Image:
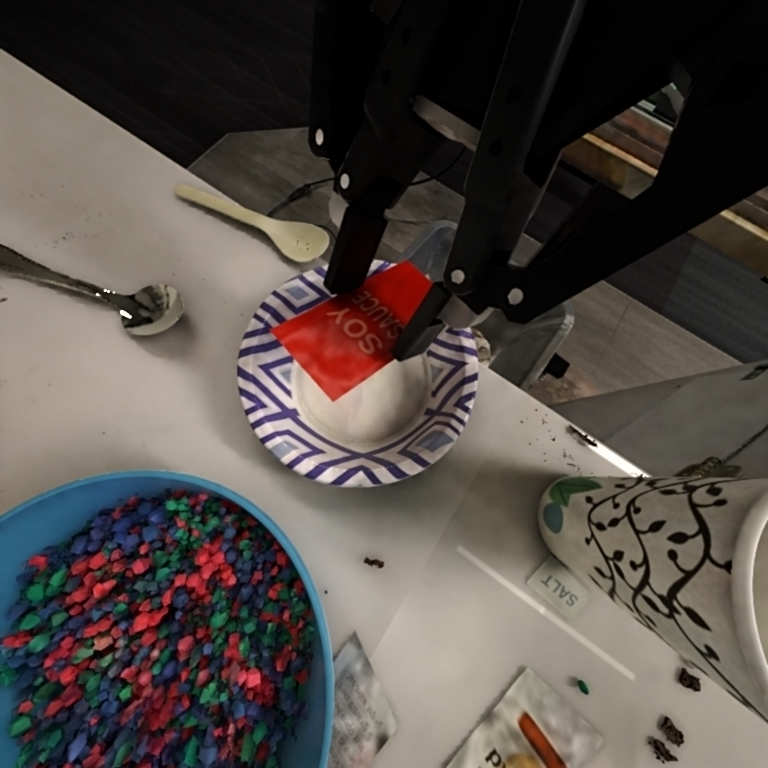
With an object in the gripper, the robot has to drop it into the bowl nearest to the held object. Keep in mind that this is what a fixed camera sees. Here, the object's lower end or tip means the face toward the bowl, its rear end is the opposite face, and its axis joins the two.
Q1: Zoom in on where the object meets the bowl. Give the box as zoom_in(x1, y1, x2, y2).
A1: zoom_in(250, 120, 680, 550)
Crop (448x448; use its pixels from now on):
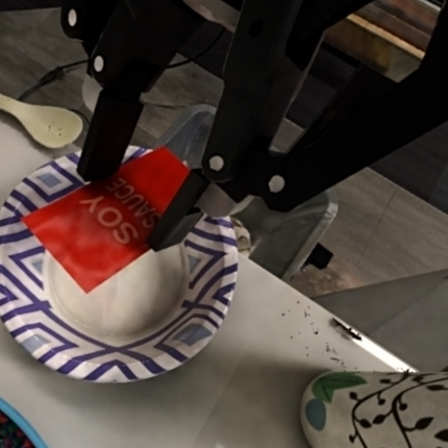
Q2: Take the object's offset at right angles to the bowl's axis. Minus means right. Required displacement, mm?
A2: 7.2 mm
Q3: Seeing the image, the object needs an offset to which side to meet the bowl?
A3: The left
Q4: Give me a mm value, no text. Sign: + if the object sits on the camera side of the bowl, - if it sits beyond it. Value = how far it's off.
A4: -9.3
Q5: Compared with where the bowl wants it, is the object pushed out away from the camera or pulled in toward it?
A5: Pushed out
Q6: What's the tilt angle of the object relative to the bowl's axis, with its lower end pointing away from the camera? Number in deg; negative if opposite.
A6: -12
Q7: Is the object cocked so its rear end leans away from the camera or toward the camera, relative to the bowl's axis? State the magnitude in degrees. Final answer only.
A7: 12° away
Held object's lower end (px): (128,210)
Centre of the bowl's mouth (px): (117,251)
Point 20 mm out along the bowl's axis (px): (115,239)
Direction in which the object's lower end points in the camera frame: [-0.11, 0.42, 0.90]
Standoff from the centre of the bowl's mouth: 34.2 mm
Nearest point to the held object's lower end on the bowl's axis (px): (114,229)
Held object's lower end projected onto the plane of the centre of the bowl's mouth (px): (128,236)
